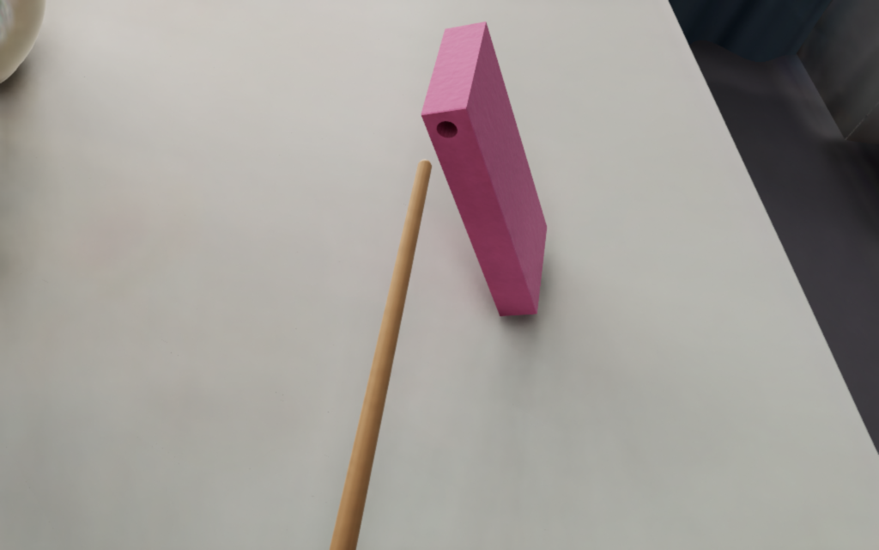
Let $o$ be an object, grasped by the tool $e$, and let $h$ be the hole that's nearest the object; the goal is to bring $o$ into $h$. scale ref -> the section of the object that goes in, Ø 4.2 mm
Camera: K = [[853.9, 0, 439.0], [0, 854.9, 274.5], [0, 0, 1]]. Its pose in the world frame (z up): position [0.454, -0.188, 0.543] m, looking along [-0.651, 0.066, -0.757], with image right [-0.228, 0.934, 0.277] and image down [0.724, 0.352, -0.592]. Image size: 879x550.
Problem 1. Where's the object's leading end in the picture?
[425, 161]

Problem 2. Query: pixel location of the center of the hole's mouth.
[447, 129]

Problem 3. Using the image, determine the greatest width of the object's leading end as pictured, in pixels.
14

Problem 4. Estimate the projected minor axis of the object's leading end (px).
8

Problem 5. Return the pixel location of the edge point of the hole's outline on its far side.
[444, 137]

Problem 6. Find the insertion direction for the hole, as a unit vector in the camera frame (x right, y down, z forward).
[0.16, -0.75, 0.64]

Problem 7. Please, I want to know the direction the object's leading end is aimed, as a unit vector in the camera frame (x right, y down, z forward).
[0.16, -0.87, 0.47]

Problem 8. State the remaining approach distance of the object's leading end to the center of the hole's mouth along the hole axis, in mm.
17 mm

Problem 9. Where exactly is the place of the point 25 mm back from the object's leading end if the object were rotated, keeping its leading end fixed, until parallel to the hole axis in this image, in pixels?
[408, 227]

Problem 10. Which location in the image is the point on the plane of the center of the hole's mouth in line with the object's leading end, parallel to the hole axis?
[436, 121]

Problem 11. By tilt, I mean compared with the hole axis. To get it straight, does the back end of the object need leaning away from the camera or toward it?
Toward the camera

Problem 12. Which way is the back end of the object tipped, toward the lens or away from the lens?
Away from the lens

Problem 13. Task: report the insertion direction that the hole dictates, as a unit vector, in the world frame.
[-1.00, -0.07, 0.00]

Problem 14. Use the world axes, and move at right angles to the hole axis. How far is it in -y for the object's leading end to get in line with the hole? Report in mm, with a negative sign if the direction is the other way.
-4

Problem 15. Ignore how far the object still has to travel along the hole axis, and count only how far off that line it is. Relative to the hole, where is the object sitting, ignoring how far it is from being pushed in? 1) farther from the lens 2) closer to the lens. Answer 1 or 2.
2

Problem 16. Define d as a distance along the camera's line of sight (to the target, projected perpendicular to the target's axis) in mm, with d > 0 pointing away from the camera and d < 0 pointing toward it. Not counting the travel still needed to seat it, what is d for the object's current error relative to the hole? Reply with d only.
-2

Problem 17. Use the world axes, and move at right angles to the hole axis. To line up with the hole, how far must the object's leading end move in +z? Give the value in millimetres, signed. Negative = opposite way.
-2

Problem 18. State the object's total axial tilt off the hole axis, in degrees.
12
